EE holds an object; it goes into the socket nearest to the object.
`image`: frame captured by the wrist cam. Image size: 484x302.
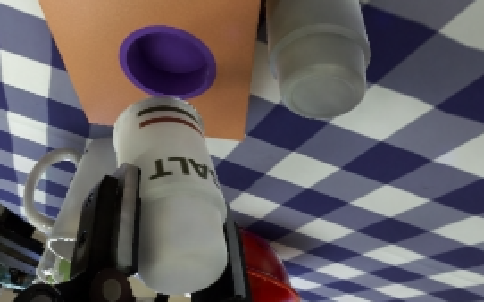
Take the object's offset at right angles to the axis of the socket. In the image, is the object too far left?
No
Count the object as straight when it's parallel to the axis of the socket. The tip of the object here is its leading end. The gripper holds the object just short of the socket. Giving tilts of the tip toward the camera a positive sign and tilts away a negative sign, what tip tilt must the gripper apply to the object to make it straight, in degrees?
+20°
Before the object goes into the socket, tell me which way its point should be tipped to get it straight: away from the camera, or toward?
Toward
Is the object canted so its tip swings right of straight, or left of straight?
Left
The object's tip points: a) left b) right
a
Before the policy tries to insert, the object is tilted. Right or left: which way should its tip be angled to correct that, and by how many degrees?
Right, 16 degrees
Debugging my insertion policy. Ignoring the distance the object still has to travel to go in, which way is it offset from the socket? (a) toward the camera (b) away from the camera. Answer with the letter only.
b
